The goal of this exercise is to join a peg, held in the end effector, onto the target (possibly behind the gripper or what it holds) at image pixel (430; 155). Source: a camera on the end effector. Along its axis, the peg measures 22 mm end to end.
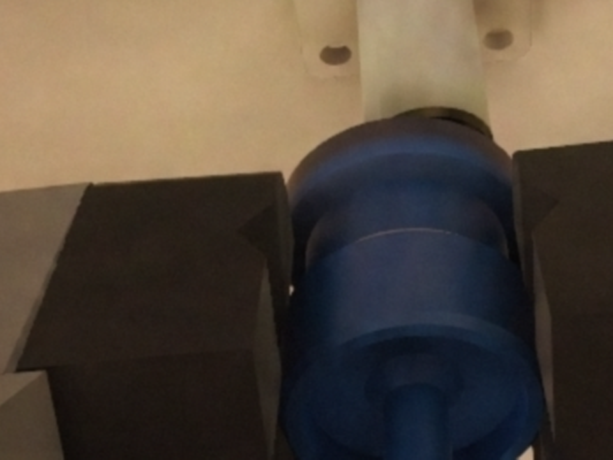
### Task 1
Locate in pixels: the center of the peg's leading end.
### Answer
(404, 208)
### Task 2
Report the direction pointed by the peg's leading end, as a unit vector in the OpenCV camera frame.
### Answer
[-0.10, -0.51, 0.85]
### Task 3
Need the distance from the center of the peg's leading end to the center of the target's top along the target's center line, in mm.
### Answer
6.7 mm
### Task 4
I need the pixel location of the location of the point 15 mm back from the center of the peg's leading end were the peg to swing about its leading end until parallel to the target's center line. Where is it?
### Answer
(424, 455)
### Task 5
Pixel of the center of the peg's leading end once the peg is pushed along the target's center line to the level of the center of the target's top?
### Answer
(397, 119)
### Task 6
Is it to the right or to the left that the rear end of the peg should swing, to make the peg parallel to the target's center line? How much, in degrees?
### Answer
right, 1 degree
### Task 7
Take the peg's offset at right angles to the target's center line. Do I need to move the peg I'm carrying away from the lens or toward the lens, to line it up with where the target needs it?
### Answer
I need to move it away from the lens.
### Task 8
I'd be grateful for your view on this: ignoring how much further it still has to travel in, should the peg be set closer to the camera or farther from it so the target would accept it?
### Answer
farther
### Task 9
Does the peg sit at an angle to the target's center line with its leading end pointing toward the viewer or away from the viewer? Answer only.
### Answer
away
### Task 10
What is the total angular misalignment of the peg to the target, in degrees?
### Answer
13 degrees
